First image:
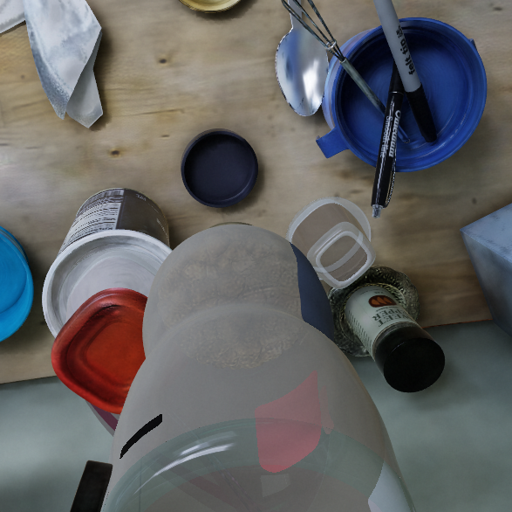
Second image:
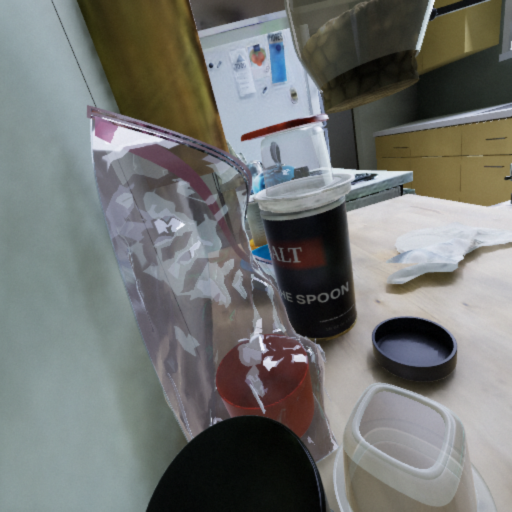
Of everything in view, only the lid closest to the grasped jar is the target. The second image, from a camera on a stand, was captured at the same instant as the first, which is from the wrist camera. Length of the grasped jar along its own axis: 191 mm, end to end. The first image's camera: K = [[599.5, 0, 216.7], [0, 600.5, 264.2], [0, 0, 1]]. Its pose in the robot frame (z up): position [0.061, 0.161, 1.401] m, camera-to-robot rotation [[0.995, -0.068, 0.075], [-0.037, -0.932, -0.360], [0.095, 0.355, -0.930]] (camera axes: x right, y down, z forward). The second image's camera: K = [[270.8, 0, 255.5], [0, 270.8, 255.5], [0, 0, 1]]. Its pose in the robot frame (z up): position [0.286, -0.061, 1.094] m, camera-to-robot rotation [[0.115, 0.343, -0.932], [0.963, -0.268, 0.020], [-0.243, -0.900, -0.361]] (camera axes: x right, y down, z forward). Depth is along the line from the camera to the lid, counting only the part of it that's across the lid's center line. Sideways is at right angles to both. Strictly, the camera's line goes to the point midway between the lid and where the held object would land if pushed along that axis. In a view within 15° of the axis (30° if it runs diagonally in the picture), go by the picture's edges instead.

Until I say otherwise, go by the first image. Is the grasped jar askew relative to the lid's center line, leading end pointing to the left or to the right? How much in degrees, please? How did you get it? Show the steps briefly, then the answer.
Leading end at (232, 272)
50 mm back along its center line: (235, 315)
If it were straight, that would be at (245, 312)
The difference has a component of 9.6 px to the left
At about 2.17 px/mm, that's 9.6 / 2.17 = 4.4 mm
Its tail end leans asin(4.4 / 50) = 5° that way, so its leading end points to the right
Answer: Right, 5°

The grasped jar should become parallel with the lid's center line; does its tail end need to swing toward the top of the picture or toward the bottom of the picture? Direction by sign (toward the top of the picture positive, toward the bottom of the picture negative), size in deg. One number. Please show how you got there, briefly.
Leading end at (232, 272)
50 mm back along its center line: (235, 315)
If it were straight, that would be at (245, 312)
The difference has a component of 2.4 px toward the bottom of the picture
At about 1.98 px/mm, that's 2.4 / 1.98 = 1.2 mm
Its tail end leans asin(1.2 / 50) = 1° that way, so its leading end points toward the top of the picture
Answer: 1

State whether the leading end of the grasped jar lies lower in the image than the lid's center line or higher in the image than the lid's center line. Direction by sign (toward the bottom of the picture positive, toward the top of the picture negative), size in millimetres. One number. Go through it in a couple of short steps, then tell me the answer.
Leading end at (232, 272), lid at (220, 170)
Gap along the axis ≈ 194.8 mm
Pushed straight in, it lands at (204, 186)
Its miss has a component of 16.2 px toward the bottom of the picture
Scale that way ≈ 1.18 px/mm
Offset = 16.2 / 1.18 = 13.7 mm
Answer: 13.7

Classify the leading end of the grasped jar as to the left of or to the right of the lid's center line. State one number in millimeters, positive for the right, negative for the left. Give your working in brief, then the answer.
Leading end at (232, 272), lid at (220, 170)
Gap along the axis ≈ 194.8 mm
Pushed straight in, it lands at (204, 186)
Its miss has a component of 15.3 px to the left
Scale that way ≈ 1.19 px/mm
Offset = 15.3 / 1.19 = 12.9 mm
Answer: -12.9
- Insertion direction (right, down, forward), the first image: [-0.09, -0.36, 0.93]
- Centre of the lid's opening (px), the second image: (411, 338)
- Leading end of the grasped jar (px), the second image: (369, 98)
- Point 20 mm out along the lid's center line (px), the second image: (410, 320)
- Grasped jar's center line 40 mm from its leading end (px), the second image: (358, 28)
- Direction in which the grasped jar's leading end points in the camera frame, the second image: [0.27, 0.92, 0.28]
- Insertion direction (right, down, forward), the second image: [0.24, 0.90, 0.36]
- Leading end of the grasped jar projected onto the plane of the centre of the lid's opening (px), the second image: (388, 333)

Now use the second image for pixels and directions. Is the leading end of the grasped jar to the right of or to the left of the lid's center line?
Left

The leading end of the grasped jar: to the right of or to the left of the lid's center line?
Left
